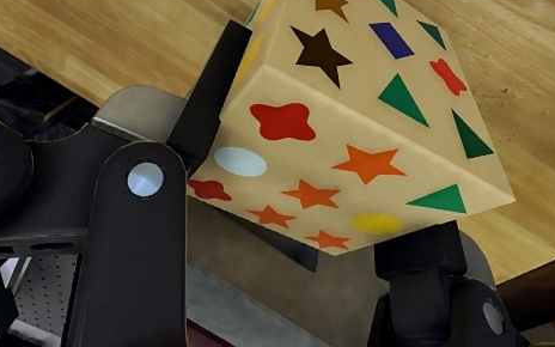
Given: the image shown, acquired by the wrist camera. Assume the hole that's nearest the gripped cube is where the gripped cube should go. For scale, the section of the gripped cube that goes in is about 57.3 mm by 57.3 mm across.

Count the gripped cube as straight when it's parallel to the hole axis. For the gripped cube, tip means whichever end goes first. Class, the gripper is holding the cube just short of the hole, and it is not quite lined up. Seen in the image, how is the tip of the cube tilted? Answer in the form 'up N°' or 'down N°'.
up 3°

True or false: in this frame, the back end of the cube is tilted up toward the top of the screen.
False

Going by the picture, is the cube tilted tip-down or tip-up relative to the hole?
tip-up

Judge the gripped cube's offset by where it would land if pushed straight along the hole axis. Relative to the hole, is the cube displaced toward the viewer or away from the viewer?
Toward the viewer

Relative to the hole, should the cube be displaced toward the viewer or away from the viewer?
Away from the viewer

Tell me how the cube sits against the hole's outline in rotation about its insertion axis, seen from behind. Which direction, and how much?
Counterclockwise, 9 degrees

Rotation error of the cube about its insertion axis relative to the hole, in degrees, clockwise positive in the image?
-9

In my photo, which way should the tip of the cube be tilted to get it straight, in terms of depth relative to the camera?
Toward the camera
